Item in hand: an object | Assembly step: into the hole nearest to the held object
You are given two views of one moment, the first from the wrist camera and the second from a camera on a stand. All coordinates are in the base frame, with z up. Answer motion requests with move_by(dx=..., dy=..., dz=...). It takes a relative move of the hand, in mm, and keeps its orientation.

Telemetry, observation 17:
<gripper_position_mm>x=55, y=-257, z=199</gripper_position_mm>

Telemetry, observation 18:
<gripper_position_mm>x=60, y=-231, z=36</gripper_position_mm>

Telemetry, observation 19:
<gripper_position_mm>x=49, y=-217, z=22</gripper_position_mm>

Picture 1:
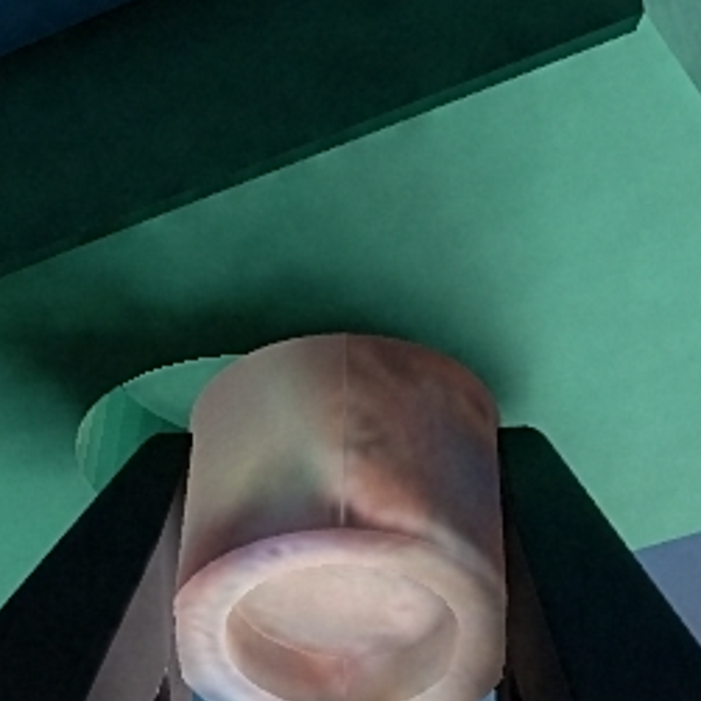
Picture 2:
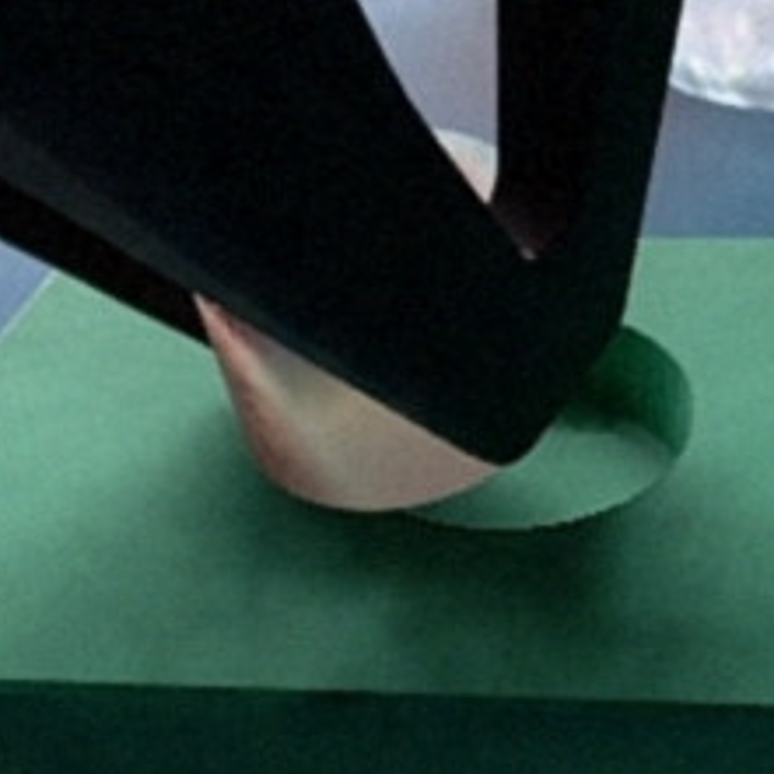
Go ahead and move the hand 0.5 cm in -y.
move_by(dx=0, dy=-5, dz=0)

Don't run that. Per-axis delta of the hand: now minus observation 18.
x=-11, y=14, z=-14

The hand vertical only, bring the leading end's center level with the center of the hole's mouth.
move_by(dx=0, dy=0, dz=-1)
